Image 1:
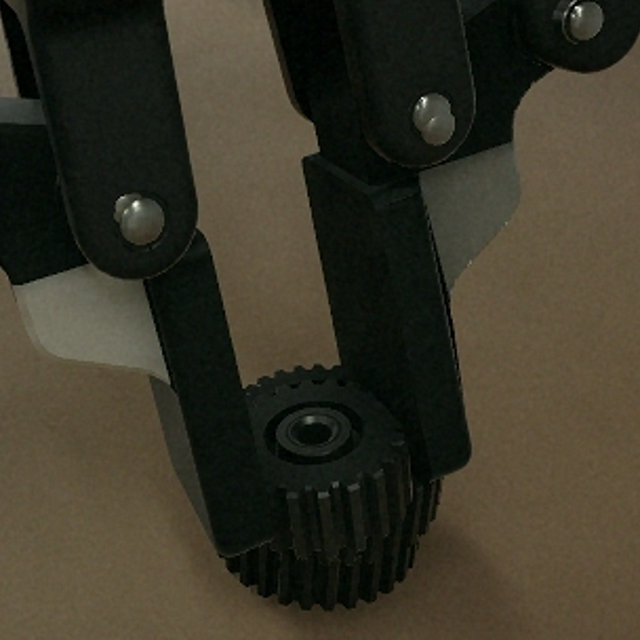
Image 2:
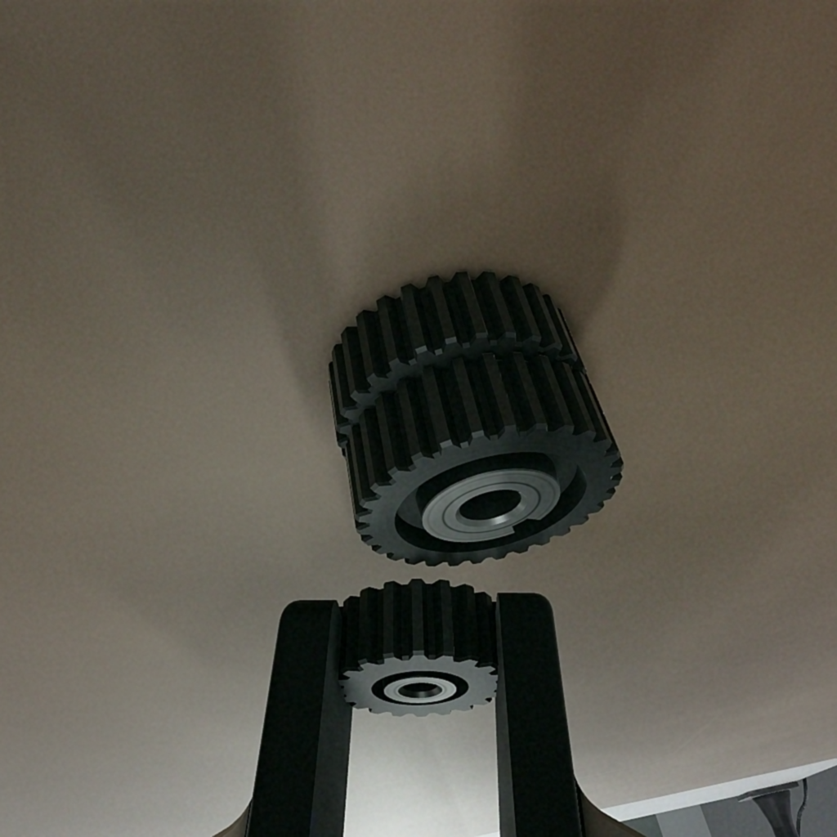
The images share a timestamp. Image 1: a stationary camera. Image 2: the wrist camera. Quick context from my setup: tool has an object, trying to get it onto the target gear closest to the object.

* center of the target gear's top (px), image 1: [334, 426]
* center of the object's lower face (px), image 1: [322, 493]
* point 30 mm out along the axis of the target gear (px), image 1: [349, 243]
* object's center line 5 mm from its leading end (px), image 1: [317, 461]
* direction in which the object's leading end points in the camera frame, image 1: [0.15, 0.90, 0.41]
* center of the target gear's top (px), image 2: [491, 508]
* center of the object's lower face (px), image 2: [418, 617]
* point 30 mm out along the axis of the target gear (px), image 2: [566, 786]
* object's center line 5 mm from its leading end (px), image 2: [419, 653]
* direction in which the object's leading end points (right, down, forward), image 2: [-0.03, -0.76, 0.65]
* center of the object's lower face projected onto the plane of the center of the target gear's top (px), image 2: [411, 580]
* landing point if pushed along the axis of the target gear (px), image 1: [319, 524]
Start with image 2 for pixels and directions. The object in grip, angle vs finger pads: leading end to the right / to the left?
left
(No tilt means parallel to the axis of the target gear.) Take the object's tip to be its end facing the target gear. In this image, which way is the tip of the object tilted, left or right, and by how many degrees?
Right, 8 degrees
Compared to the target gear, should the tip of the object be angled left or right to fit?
Left.
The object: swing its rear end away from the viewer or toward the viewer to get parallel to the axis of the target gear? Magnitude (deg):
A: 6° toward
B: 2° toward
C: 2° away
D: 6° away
D
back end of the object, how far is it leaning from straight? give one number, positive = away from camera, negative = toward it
-6°
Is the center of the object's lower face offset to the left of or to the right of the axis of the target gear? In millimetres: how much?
left, 12 mm
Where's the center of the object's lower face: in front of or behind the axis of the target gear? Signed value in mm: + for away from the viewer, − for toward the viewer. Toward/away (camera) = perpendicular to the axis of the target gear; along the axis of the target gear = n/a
16
